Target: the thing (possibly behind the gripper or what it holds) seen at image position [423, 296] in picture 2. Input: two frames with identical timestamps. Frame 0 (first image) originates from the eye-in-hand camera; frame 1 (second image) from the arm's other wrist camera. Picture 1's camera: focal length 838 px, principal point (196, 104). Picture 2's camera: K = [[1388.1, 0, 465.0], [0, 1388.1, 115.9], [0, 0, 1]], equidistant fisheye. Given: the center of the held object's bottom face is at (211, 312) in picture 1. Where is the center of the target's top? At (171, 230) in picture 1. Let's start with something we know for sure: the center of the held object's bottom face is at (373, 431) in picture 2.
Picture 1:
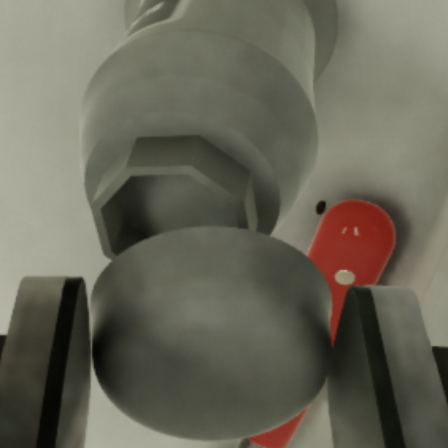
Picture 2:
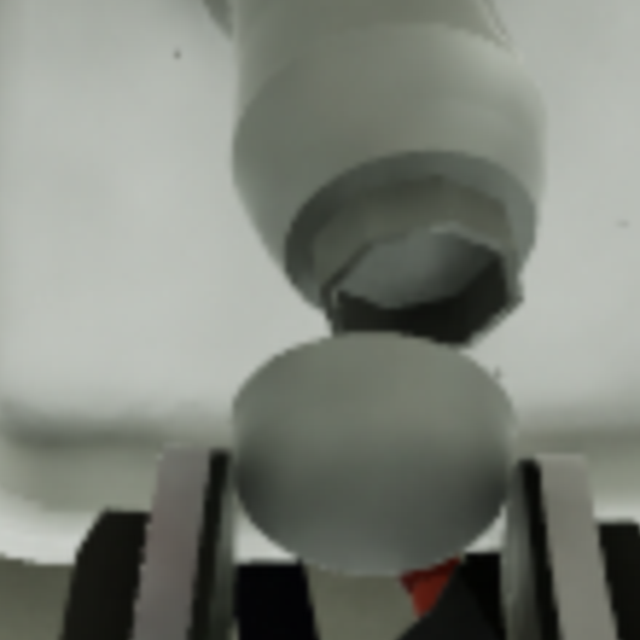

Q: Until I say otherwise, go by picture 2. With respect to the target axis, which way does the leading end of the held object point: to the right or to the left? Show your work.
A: Leading end at (373, 431)
10 mm back along its center line: (372, 507)
If it were straight, that would be at (388, 511)
The difference has a component of 14.6 px to the left
At about 10.03 px/mm, that's 14.6 / 10.03 = 1.5 mm
Its back end leans asin(1.5 / 10) = 9° that way, so its leading end points to the right
Answer: Right
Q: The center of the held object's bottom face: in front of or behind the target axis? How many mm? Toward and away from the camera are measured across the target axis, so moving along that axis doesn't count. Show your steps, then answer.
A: Picture 2: leading end at (373, 431), target at (423, 296)
Picture 1: leading end at (211, 312), target at (171, 230)
Let g be the gap along the axis, d the offset away from picture 2's camera, and s the offset to the right in picture 2
s ≈ -8.3 mm
In picture 2 it looks 12.6 mm out along the axis: 0.76 g + 0.65 d + 0.02 s = 12.6
In picture 1 it looks 8.3 mm out along the axis: 0.67 g - 0.69 d + 0.27 s = 8.3
Solving: g = 16.3 mm, d = 0.6 mm
Answer: Behind, 0.6 mm
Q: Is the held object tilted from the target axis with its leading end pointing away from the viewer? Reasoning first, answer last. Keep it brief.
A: Leading end at (373, 431)
10 mm back along its center line: (372, 507)
If it were straight, that would be at (388, 511)
The difference has a component of 5.3 px toward the viewer
At about 5.28 px/mm, that's 5.3 / 5.28 = 1.0 mm
Its back end leans asin(1.0 / 10) = 6° that way, so its leading end points away from the viewer
Answer: Yes
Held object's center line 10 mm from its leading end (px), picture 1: (212, 382)
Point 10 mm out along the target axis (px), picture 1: (157, 279)
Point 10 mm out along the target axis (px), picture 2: (439, 366)
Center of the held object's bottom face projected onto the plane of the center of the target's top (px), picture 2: (351, 314)
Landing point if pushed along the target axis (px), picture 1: (227, 226)
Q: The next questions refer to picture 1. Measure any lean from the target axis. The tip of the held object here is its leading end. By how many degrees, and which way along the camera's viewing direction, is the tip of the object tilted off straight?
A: 3° toward the camera
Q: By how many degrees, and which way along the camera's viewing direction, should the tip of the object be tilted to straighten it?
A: 3° away from the camera
